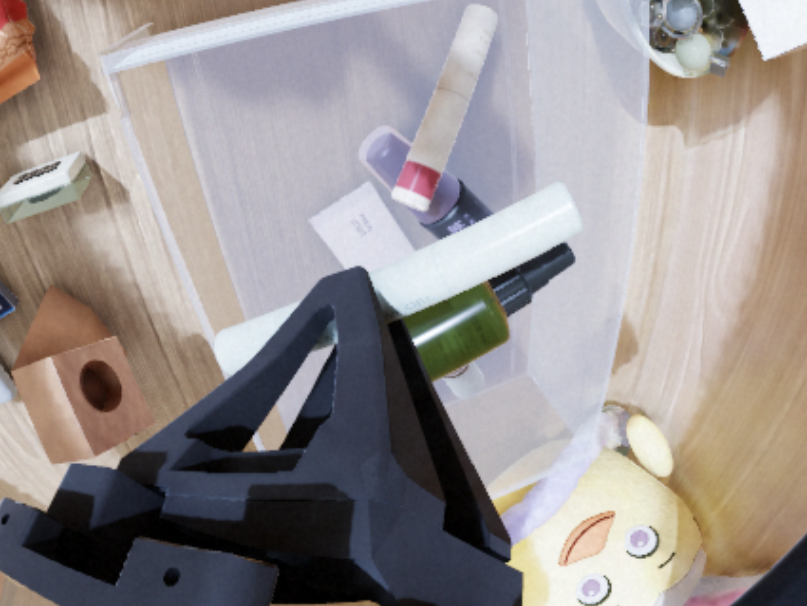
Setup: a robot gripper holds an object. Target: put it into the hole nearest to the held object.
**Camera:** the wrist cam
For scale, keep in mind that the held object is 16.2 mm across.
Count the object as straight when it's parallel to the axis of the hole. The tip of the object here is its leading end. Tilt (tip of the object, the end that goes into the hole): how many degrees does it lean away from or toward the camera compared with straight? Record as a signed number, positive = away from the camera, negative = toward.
3.6°
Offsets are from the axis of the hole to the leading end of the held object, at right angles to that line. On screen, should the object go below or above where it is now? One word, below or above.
above
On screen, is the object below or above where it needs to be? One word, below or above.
below
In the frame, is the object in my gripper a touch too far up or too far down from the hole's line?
down
